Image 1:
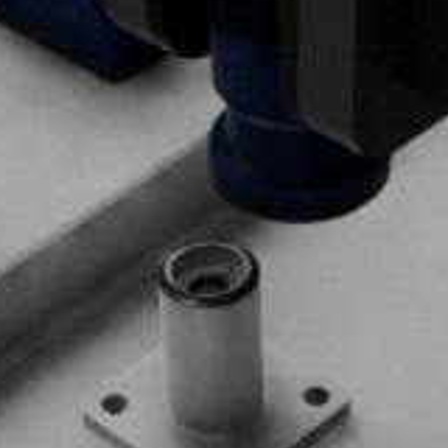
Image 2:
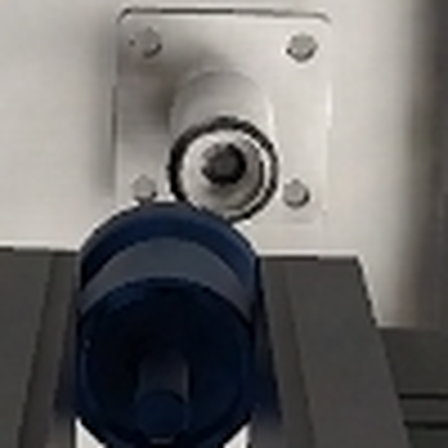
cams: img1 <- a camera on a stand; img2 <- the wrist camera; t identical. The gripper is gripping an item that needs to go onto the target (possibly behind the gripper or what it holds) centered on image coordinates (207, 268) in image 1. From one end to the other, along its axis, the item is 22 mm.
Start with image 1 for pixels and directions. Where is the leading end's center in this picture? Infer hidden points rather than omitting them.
[299, 169]
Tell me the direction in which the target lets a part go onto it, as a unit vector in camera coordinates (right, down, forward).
[0.04, 0.69, 0.72]
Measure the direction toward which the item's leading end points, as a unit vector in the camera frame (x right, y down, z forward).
[0.03, 0.69, 0.72]
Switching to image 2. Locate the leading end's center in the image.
[167, 294]
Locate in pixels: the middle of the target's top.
[223, 172]
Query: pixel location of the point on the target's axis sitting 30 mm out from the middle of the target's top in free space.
[228, 313]
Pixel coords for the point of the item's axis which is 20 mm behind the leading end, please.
[162, 405]
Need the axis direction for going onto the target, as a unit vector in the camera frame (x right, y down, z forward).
[0.00, -0.22, 0.98]
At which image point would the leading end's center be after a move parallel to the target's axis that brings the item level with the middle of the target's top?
[168, 257]
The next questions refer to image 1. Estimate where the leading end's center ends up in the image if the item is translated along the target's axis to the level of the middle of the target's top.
[300, 248]
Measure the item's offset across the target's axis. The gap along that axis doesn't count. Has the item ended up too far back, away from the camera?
Yes
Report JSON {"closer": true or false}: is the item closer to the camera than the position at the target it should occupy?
{"closer": false}
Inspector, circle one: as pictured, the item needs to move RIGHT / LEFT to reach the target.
Left
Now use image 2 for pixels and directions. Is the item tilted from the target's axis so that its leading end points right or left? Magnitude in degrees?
0°
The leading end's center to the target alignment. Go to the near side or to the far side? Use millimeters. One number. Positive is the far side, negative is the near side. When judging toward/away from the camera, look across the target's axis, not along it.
-6.7
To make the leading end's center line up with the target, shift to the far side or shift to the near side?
Near side
